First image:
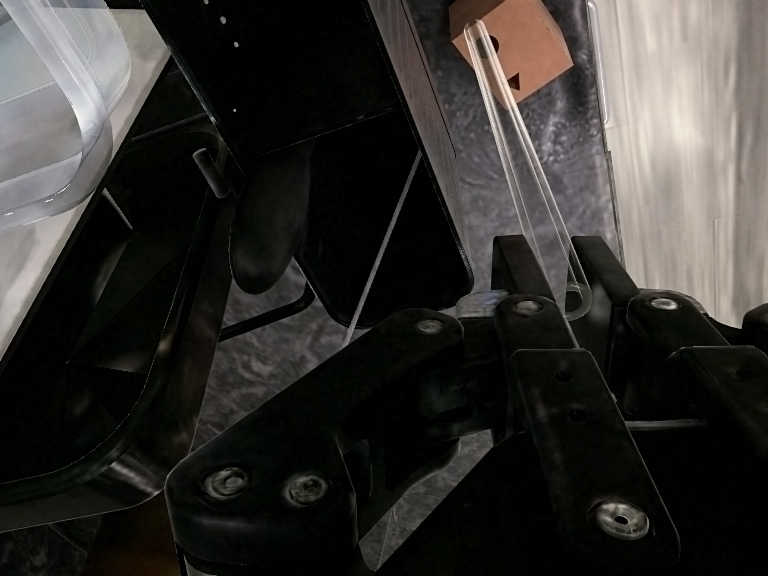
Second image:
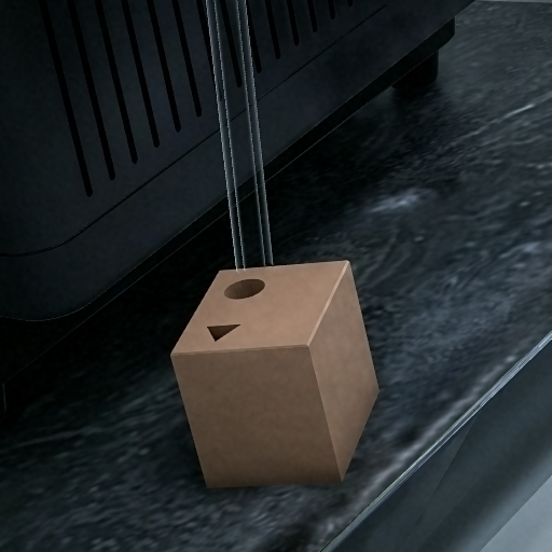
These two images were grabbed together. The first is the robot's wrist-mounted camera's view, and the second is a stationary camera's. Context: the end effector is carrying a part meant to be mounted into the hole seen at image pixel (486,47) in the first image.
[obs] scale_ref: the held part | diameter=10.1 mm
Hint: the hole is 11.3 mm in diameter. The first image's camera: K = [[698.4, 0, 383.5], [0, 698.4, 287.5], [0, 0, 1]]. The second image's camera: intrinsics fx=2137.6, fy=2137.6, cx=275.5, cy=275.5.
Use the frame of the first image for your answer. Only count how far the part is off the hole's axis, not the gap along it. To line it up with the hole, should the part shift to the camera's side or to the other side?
the other side
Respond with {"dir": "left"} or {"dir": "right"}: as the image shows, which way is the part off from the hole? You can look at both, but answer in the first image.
{"dir": "left"}
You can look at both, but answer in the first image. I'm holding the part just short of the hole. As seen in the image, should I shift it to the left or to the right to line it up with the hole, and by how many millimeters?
To the right, 4.1 mm
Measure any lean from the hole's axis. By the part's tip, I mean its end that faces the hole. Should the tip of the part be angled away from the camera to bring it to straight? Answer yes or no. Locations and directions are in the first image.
no
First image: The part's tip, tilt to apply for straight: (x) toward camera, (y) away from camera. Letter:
x
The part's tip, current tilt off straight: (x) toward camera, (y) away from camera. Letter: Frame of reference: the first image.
y
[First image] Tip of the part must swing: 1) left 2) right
2
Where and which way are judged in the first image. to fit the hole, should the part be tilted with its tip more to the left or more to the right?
right
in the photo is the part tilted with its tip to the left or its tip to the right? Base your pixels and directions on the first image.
left
